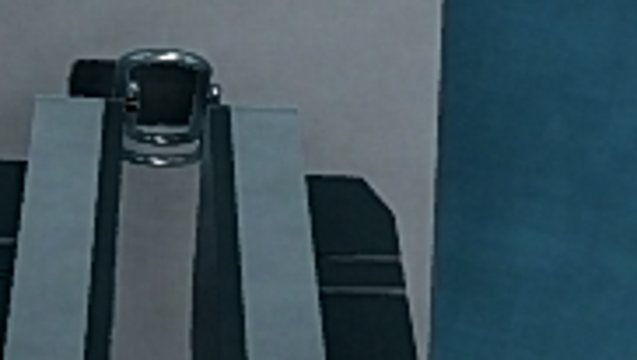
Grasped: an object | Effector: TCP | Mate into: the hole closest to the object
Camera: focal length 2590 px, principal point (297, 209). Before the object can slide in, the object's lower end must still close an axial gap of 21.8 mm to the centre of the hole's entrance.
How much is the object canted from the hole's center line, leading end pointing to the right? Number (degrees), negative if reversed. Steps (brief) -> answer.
Leading end at (158, 162)
20 mm back along its center line: (166, 89)
If it were straight, that would be at (163, 171)
The difference has a component of 2.9 px to the right
At about 13.51 px/mm, that's 2.9 / 13.51 = 0.2 mm
Its rear end leans asin(0.2 / 20) = 1° that way, so its leading end points to the left
Answer: -1
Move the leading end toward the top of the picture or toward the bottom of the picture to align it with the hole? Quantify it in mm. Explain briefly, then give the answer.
Leading end at (158, 162), hole at (138, 94)
Gap along the axis ≈ 21.8 mm
Pushed straight in, it lands at (153, 154)
Its miss has a component of 60.6 px toward the bottom of the picture
Scale that way ≈ 11.1 px/mm
Offset = 60.6 / 11.1 = 5.5 mm
Answer: 5.5 mm up
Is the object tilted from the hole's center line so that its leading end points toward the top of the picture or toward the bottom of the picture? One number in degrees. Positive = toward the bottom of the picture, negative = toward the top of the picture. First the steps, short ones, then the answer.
Leading end at (158, 162)
20 mm back along its center line: (166, 89)
If it were straight, that would be at (163, 171)
The difference has a component of 81.7 px toward the top of the picture
At about 13.48 px/mm, that's 81.7 / 13.48 = 6.1 mm
Its rear end leans asin(6.1 / 20) = 18° that way, so its leading end points toward the bottom of the picture
Answer: 18
